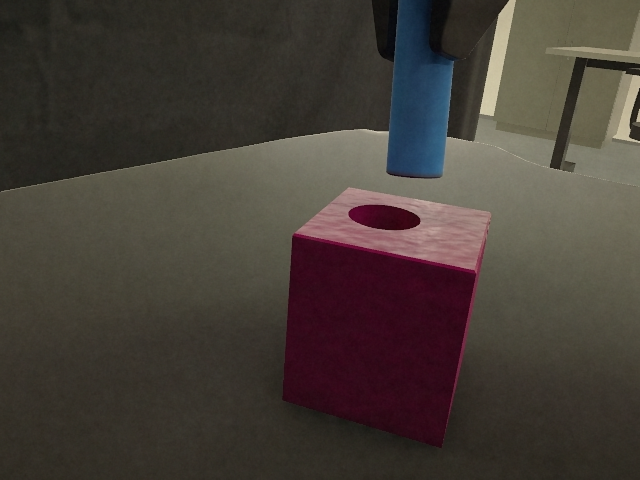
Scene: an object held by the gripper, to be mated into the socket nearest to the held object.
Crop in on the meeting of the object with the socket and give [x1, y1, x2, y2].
[210, 0, 580, 370]
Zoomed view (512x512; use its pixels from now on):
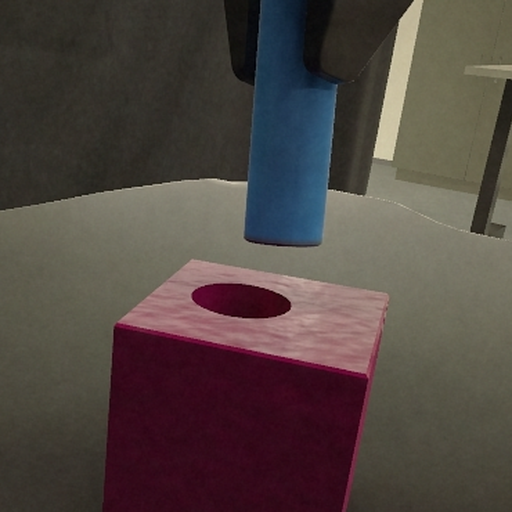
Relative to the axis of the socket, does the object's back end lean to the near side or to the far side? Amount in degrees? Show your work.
If it were straight, the object would be seen about 75° from end-on
It's seen about 85° from end-on
Its back end leans 85 - 75 = 10° to the far side, so its bottom points to the near side
=> 10° to the far side
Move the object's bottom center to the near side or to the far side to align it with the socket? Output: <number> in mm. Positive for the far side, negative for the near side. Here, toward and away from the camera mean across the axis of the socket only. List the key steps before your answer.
Bottom at (282, 243), socket at (241, 299)
Gap along the axis ≈ 11.2 mm
Pushed straight in, it lands at (275, 294)
Its miss has a component of 9.4 px to the far side
Scale that way ≈ 1.56 px/mm
Offset = 9.4 / 1.56 = 6.0 mm
=> -6.0
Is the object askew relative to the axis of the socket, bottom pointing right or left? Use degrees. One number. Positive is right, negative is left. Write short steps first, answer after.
Bottom at (282, 243)
30 mm back along its center line: (295, 90)
If it were straight, that would be at (304, 90)
The difference has a component of 8.6 px left
At about 5.23 px/mm, that's 8.6 / 5.23 = 1.6 mm
Its back end leans asin(1.6 / 30) = 3° that way, so its bottom points right
=> 3
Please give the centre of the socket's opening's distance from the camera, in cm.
16.1 cm
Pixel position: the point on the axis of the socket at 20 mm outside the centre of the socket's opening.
(253, 203)
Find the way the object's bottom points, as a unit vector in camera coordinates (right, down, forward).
[-0.05, 0.98, 0.20]
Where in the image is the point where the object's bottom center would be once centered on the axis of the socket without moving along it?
(247, 246)
